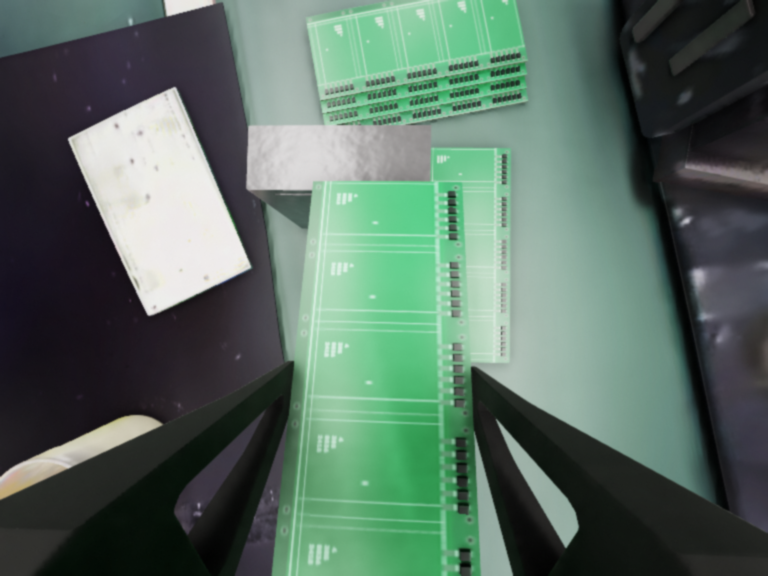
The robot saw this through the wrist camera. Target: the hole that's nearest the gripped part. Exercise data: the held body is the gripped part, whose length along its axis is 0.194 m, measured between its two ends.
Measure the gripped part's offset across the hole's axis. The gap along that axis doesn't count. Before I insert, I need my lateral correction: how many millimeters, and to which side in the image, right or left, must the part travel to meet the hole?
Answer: 28.0 mm, left
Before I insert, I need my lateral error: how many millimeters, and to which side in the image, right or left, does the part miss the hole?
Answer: 28.0 mm, right
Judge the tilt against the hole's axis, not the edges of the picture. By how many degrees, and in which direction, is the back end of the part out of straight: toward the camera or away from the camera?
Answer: 11°, toward the camera
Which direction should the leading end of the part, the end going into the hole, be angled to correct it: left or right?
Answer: left
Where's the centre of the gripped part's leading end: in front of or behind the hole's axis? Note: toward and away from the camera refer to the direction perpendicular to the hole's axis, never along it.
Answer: in front
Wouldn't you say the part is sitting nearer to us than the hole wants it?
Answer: Yes
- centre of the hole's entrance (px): (338, 194)
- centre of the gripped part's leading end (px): (386, 182)
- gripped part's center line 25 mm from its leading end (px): (385, 224)
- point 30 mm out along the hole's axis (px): (336, 242)
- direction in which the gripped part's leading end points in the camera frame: [0.03, -0.98, 0.21]
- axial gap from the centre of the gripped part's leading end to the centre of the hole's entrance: 1.1 mm
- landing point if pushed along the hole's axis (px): (386, 180)
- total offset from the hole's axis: 36.7 mm
